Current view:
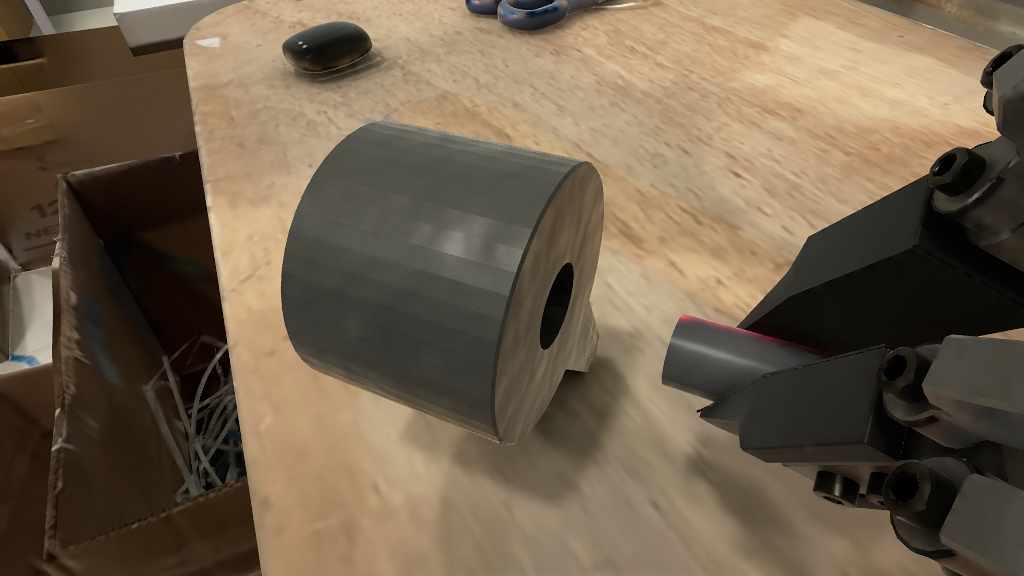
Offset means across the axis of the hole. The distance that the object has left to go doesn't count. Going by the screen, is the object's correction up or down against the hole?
The correction is up on the screen.

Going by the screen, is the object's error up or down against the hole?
The error is down on the screen.

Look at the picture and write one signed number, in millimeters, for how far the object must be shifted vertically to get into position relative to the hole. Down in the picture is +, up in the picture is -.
-2 mm

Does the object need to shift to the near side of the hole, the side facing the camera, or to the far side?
far

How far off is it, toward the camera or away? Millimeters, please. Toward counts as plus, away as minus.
+3 mm

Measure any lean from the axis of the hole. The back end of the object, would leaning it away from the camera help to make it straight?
Yes

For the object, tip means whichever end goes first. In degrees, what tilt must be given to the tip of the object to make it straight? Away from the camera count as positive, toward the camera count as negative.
-6°

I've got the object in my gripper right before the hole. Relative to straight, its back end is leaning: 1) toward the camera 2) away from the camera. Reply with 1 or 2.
1
